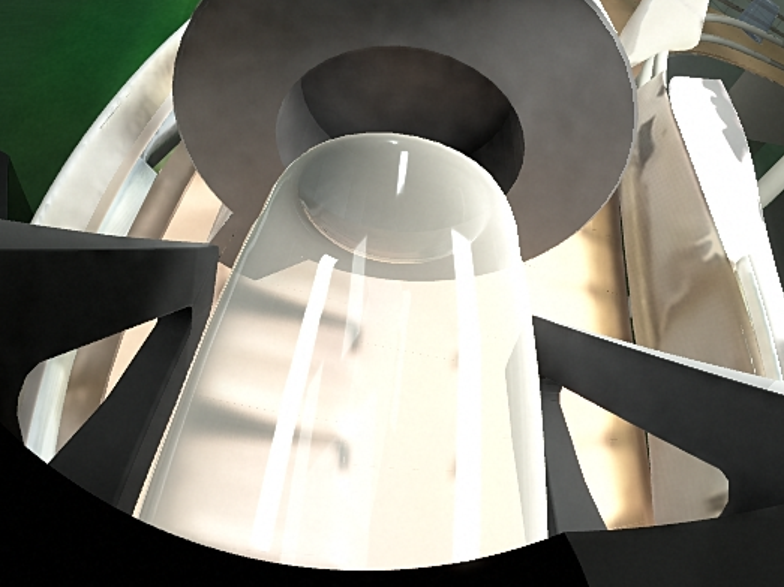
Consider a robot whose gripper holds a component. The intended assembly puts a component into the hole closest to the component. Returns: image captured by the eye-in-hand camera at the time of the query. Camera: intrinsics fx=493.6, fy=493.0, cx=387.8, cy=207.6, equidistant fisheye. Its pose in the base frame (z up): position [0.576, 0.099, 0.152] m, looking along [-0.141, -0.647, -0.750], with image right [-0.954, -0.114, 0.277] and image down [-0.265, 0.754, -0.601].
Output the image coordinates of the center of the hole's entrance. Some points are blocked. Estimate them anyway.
[398, 154]
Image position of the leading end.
[393, 207]
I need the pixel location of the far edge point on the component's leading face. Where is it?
[386, 263]
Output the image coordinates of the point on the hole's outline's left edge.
[275, 139]
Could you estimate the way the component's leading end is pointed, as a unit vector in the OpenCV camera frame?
[0.12, -0.79, 0.60]
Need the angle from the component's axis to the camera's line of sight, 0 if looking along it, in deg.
53°
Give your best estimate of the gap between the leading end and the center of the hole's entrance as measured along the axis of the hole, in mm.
16.0 mm
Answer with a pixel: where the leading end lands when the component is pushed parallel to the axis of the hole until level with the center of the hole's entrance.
[400, 155]
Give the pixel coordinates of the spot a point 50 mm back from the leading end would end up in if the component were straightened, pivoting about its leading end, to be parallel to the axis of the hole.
[362, 449]
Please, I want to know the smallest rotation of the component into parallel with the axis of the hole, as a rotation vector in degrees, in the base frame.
[3, 0, 0]
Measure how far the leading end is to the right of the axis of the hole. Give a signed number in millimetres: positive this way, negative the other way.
0.5
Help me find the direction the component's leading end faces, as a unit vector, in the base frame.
[0.01, -1.00, 0.06]
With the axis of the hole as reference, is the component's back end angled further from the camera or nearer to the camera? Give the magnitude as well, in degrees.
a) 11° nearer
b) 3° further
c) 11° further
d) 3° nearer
b
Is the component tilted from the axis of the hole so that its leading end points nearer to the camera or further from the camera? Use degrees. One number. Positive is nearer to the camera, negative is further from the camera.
3
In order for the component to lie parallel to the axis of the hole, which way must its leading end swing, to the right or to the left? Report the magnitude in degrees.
Left, 1°
